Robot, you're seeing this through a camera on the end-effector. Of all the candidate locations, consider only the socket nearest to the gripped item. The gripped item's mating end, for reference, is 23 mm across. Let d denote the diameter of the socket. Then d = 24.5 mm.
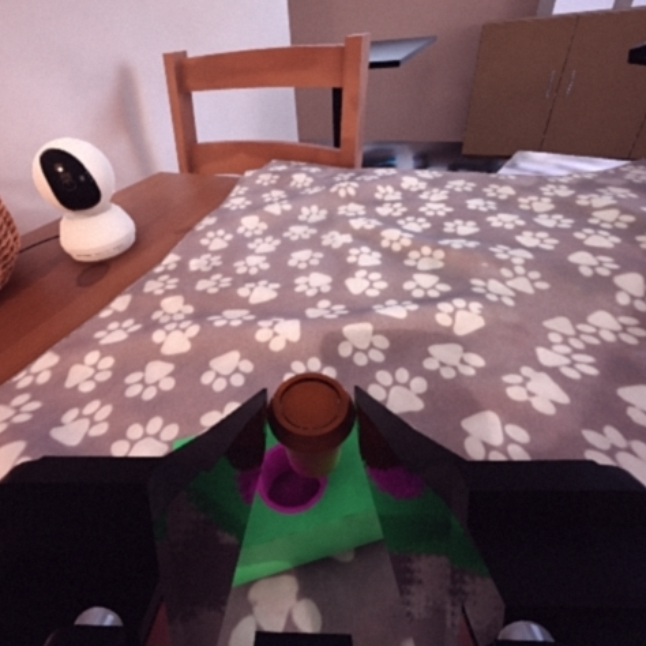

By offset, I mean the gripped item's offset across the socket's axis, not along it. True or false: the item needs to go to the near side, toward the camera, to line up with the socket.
True
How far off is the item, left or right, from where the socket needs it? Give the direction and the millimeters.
9.8 mm right
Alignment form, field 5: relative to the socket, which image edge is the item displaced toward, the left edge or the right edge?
Right edge
